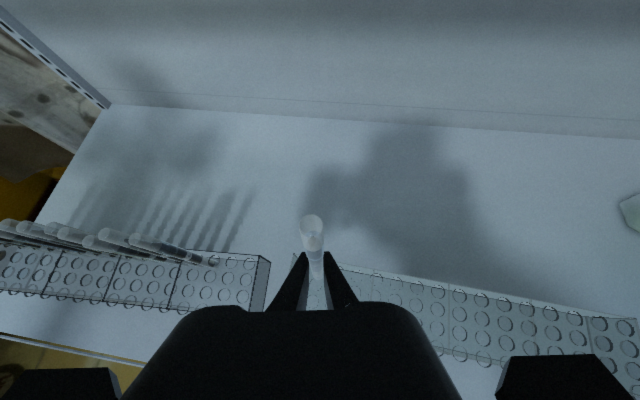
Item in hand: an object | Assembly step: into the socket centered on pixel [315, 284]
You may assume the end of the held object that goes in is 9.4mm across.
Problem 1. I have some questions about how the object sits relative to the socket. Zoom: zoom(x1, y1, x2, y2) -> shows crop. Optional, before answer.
zoom(260, 210, 360, 310)
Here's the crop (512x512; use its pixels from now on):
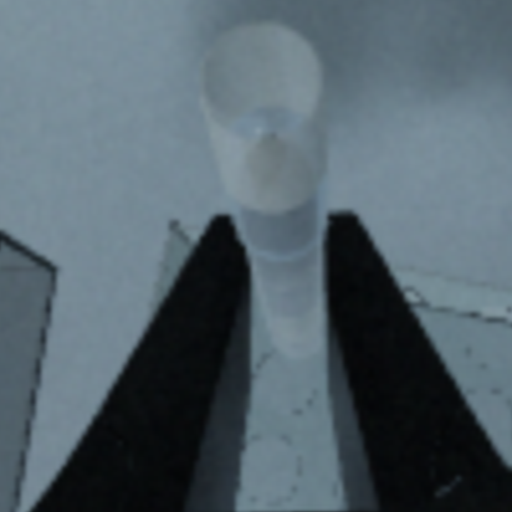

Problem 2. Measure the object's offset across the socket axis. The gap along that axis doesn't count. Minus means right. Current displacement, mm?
-5.2 mm

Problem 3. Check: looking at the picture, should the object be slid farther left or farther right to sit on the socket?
Farther left
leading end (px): (298, 330)

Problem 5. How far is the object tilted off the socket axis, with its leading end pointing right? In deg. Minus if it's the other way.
-4

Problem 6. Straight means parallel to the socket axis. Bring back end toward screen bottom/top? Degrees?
Toward screen bottom, 2°
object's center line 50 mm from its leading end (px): (290, 275)
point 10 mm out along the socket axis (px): (279, 377)

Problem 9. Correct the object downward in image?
Yes
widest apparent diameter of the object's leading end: 59 px
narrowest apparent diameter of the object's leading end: 55 px
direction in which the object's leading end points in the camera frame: [0.02, 0.42, 0.91]
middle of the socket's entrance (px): (284, 381)
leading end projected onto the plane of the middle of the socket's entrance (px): (312, 346)
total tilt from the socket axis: 5°
